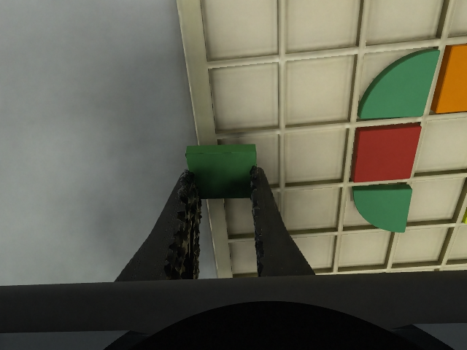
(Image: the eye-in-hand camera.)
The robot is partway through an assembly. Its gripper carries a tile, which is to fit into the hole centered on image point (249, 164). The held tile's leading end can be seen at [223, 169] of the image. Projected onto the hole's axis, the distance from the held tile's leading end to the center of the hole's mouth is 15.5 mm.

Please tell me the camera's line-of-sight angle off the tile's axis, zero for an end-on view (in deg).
45°

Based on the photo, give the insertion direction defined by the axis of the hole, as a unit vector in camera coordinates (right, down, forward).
[0.00, -0.50, 0.87]

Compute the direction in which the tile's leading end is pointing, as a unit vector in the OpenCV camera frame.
[0.01, -0.72, 0.70]

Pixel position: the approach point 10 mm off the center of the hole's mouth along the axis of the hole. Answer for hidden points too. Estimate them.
[250, 175]

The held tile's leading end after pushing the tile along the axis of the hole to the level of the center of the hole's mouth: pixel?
[224, 152]

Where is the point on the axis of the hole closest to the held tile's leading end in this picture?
[251, 182]

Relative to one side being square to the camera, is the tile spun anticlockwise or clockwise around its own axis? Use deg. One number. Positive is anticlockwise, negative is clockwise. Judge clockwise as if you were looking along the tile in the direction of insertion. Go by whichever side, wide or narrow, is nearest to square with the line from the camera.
6

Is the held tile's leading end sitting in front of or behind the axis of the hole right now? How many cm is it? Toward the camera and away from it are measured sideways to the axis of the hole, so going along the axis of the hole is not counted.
in front, 0.65 cm

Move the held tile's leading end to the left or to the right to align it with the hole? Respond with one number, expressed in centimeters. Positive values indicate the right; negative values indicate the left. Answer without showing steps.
1.10

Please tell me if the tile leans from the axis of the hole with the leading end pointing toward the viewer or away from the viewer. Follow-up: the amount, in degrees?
toward, 16°

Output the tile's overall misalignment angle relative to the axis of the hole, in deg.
16°
